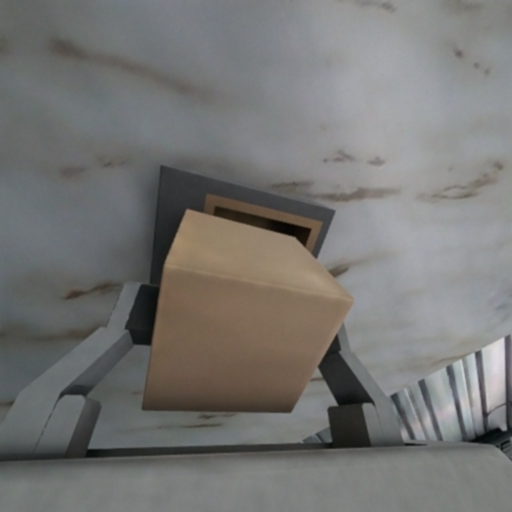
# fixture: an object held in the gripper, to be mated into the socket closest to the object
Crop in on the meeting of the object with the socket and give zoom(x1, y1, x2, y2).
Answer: zoom(90, 100, 370, 380)
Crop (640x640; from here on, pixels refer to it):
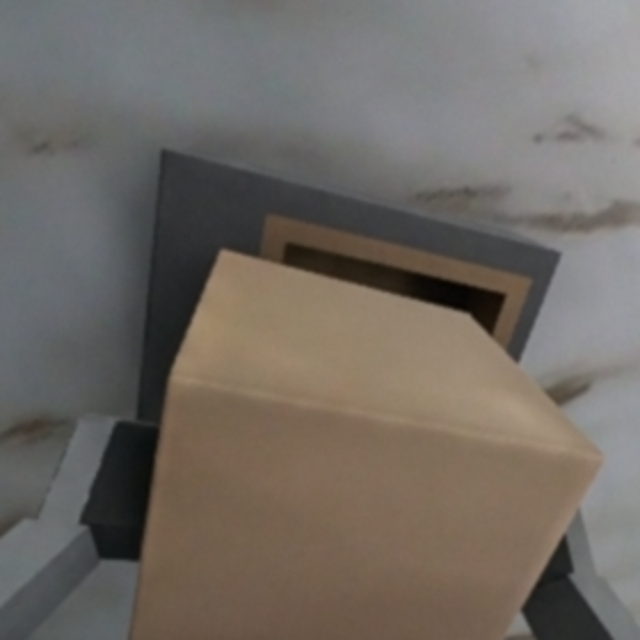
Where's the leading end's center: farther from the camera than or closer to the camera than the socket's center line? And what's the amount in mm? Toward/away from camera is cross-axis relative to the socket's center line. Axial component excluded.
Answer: closer, 5 mm
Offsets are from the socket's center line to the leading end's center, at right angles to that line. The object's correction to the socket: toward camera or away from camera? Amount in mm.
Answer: Away from camera, 5 mm.
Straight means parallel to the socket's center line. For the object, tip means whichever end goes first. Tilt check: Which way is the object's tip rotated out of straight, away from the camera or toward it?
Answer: The tip is rotated 1.8° toward the camera.
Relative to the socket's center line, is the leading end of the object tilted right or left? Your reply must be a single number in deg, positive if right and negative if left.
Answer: -0.4
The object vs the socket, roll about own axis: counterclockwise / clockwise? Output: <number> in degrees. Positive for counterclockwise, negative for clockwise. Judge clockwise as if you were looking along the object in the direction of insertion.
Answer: -2.2
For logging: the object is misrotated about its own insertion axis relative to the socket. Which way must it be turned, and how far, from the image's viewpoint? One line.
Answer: counterclockwise 2.2 degrees
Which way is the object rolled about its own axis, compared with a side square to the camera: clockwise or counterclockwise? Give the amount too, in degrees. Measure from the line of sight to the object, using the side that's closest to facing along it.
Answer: clockwise, 20.0°
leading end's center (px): (321, 393)
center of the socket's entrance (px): (374, 372)
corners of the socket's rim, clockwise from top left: (286, 241), (508, 293), (442, 473), (246, 446)
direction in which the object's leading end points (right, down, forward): [-0.16, -0.42, 0.89]
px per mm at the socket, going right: 3.4
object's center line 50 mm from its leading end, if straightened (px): (334, 534)
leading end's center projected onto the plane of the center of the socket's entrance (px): (319, 367)
